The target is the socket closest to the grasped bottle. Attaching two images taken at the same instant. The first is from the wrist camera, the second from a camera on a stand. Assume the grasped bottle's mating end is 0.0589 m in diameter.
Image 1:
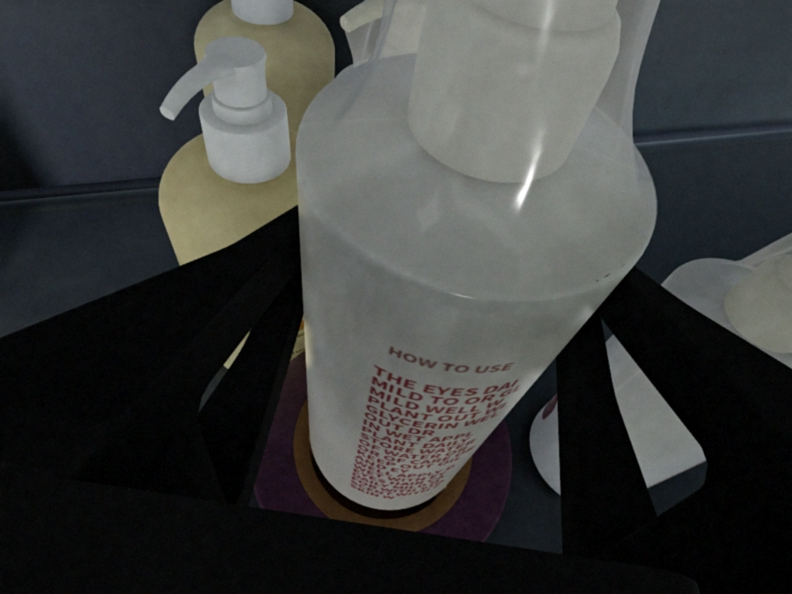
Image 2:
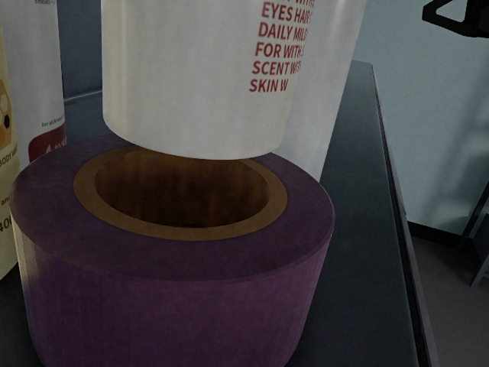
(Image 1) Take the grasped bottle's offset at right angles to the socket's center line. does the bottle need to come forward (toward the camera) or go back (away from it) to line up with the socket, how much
back, 3.7 mm
